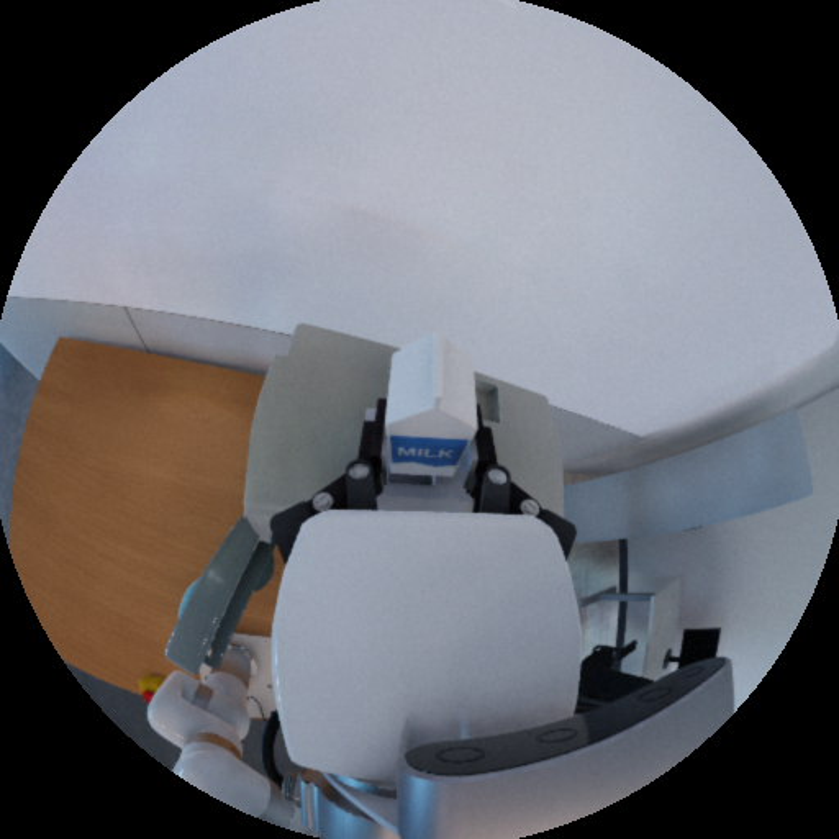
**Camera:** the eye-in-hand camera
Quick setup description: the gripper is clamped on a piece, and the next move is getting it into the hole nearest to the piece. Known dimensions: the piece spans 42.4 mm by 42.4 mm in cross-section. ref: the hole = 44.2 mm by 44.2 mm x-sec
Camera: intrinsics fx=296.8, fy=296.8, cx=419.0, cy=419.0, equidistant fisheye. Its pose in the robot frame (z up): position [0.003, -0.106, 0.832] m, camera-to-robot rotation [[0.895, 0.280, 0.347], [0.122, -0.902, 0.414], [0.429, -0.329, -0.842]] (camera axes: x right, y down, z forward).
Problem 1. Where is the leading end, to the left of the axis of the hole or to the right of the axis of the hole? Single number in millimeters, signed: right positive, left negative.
+11.6

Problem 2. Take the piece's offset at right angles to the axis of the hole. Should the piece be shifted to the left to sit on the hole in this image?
Yes

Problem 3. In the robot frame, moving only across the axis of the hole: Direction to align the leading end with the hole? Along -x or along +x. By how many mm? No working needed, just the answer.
-x, 10.7 mm

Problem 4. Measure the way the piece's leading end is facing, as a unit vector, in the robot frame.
[0.39, -0.06, -0.92]

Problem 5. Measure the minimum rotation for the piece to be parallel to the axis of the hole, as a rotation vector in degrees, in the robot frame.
[-4, -1, -2]

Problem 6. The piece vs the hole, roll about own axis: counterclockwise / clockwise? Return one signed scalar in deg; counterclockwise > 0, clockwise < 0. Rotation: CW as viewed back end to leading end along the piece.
+1

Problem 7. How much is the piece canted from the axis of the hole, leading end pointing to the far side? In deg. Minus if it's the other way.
+4

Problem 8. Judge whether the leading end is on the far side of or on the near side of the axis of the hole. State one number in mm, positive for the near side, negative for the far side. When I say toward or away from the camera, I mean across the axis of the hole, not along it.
-1.7

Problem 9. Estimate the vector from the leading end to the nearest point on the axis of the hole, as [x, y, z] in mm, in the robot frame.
[-10.7, -2.2, -4.3]

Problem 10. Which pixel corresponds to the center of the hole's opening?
[405, 455]

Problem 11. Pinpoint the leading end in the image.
[422, 446]

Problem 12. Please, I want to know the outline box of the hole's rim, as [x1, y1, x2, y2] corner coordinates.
[372, 427, 436, 485]

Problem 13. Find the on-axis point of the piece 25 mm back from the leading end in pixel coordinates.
[425, 431]

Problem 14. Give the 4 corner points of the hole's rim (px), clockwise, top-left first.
[379, 427], [436, 431], [435, 485], [372, 481]

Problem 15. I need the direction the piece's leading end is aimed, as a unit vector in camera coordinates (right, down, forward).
[-0.05, 0.46, 0.88]

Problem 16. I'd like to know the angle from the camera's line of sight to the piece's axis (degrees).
23 degrees

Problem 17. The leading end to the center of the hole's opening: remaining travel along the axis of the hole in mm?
Can't tell exactly at this size: probably 0 to 20 mm. A closer look would help.

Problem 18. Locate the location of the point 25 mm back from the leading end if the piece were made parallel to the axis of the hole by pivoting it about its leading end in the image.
[425, 428]

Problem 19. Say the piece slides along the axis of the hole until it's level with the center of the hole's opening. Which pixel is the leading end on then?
[421, 454]
